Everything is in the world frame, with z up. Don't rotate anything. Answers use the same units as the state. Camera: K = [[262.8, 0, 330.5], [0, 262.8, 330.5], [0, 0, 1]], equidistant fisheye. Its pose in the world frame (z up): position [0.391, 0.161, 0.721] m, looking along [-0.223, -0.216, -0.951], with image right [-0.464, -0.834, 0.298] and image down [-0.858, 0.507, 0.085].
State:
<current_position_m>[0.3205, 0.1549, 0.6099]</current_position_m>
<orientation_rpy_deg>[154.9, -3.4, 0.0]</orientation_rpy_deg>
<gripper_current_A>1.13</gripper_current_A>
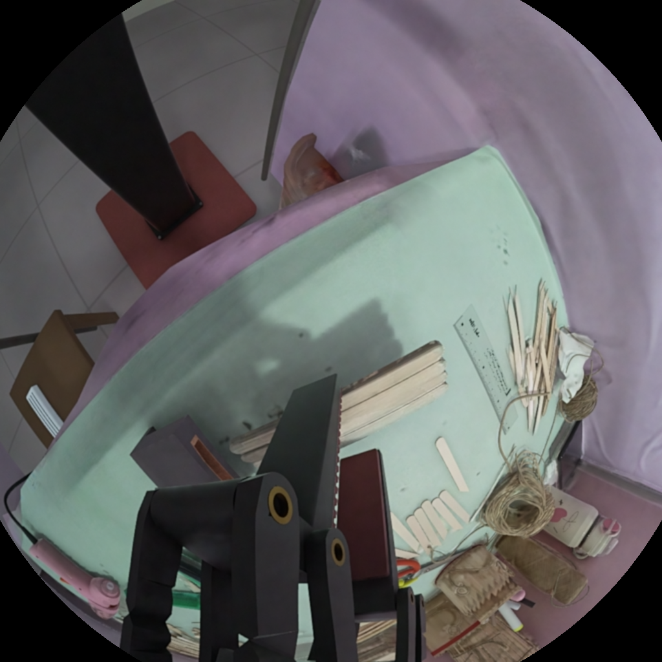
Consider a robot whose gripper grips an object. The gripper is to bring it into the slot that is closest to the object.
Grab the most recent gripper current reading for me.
1.13 A
